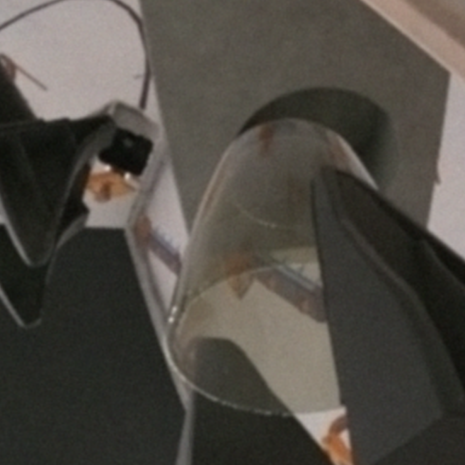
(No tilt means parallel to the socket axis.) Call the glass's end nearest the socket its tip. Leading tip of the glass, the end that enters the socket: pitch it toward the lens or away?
Toward the lens
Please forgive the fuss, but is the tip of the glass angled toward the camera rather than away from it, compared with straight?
No
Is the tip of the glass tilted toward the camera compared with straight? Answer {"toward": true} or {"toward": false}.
{"toward": false}
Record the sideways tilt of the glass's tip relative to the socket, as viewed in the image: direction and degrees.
Right, 2.0°
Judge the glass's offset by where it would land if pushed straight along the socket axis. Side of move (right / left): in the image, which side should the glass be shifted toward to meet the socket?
Right
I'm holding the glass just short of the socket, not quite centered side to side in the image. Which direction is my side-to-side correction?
Rightward.
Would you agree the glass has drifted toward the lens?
Yes
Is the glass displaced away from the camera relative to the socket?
No
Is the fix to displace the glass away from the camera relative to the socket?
Yes
